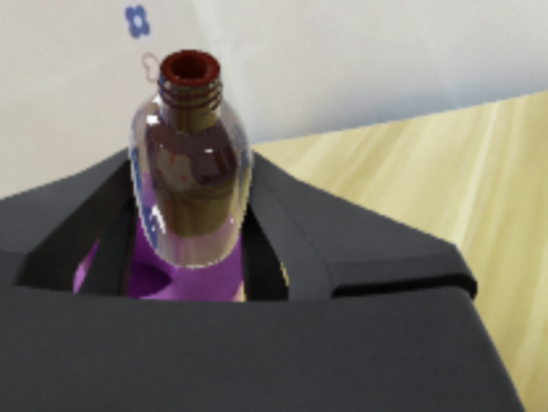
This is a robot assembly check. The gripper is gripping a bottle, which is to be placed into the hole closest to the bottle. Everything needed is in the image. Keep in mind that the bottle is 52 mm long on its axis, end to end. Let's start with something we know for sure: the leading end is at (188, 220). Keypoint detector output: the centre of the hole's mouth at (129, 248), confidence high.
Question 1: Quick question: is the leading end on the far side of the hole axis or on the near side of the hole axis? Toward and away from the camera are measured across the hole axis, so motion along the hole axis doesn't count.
near side
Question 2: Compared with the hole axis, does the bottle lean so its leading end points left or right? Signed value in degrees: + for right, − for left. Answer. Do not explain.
+1
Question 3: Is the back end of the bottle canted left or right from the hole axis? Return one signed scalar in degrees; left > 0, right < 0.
+1
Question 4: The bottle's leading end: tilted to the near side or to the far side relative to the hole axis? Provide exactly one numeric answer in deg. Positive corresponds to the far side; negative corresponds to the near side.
+8
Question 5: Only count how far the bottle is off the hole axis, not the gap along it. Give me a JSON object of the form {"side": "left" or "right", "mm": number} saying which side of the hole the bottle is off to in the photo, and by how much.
{"side": "right", "mm": 17.3}
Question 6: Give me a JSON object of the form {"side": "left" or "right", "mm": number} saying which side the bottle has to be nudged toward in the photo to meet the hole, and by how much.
{"side": "left", "mm": 17.3}
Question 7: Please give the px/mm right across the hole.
3.4
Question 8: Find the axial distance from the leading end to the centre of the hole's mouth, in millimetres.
13.5
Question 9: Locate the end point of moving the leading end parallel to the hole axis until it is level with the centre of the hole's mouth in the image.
(188, 250)
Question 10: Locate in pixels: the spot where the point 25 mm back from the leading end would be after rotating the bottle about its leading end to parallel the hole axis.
(189, 150)
